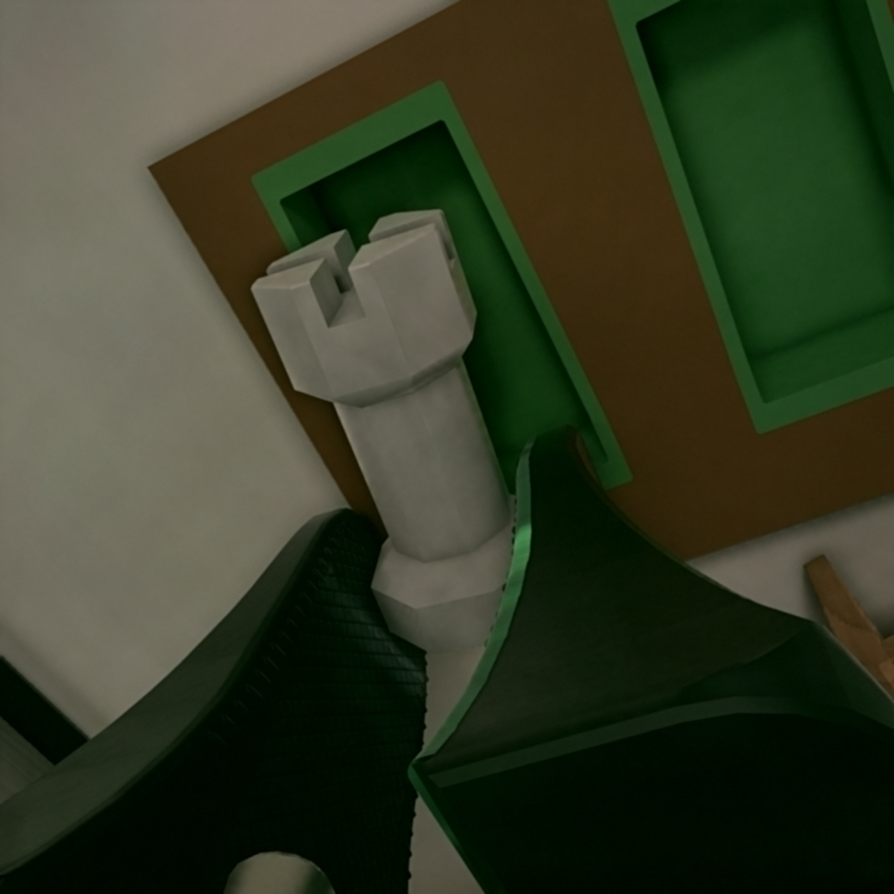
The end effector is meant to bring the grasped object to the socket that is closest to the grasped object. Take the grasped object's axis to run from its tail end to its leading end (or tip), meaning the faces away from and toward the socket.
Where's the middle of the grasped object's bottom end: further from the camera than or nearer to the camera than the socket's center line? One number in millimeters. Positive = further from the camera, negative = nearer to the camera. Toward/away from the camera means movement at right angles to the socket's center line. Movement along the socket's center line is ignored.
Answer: 7.5
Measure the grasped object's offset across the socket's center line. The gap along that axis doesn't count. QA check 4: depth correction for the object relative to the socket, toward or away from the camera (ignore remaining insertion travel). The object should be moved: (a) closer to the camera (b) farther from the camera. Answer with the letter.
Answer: a
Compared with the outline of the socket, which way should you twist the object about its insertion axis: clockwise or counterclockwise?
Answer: Twist it counterclockwise.
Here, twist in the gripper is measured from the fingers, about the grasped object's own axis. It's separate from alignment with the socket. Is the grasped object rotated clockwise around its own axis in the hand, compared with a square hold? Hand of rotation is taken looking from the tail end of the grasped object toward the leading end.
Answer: yes
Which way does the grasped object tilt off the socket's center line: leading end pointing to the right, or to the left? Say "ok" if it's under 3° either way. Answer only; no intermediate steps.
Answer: ok
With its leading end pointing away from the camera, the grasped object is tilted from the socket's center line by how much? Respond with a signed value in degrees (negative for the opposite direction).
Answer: 0
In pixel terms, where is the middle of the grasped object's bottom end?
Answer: (429, 394)
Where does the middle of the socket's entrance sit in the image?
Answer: (448, 339)
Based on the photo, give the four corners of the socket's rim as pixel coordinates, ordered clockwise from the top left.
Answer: (270, 204), (451, 114), (609, 461), (445, 522)
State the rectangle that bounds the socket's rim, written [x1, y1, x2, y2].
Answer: [270, 114, 609, 522]
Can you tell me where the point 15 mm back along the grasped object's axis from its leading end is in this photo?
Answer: (414, 449)
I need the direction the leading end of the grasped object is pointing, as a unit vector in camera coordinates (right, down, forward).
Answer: [0.09, -0.45, 0.89]
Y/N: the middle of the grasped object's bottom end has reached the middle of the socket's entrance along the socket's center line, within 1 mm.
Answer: yes
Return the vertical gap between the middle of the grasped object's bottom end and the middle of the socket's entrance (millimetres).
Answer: 0.4
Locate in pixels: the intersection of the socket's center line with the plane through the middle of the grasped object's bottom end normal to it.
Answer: (448, 340)
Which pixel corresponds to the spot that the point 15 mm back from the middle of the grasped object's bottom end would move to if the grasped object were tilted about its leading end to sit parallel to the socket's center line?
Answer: (415, 450)
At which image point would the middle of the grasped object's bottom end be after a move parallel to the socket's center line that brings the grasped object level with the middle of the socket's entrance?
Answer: (429, 393)
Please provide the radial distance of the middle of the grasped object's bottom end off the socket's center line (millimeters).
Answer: 7.6
